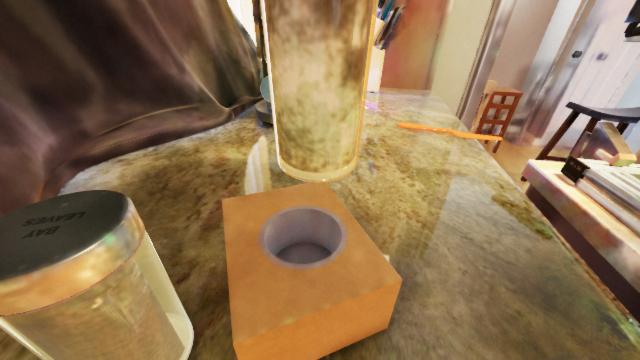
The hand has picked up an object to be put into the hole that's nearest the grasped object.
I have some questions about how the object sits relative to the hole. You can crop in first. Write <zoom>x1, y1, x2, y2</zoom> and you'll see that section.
<zoom>120, 0, 480, 360</zoom>
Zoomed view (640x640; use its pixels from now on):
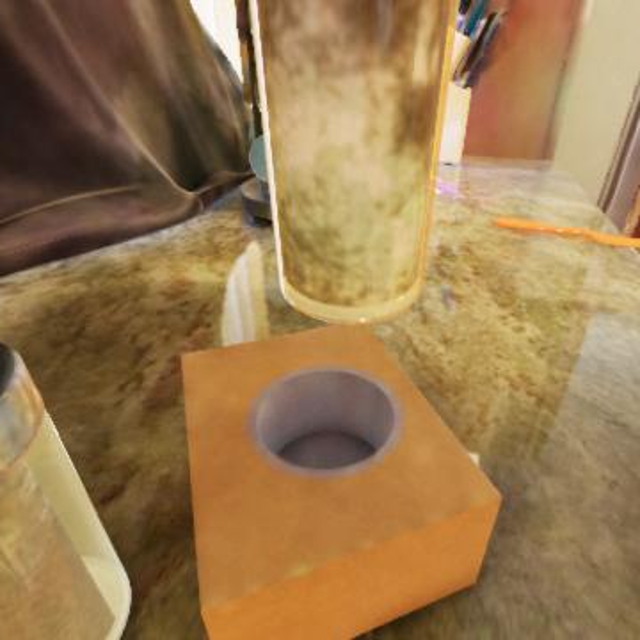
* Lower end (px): (351,286)
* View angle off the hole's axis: 46°
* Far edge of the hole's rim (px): (327,370)
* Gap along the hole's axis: 42.0 mm
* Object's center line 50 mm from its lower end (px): (353,111)
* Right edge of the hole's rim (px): (394,412)

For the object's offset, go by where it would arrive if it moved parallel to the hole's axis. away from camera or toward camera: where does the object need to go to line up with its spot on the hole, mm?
toward camera, 12.2 mm

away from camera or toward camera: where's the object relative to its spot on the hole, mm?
away from camera, 12.2 mm
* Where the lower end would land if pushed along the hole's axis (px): (349,389)
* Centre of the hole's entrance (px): (326,413)

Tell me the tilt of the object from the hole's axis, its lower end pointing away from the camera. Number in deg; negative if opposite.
+5
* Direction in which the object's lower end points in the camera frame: [-0.02, 0.81, 0.59]
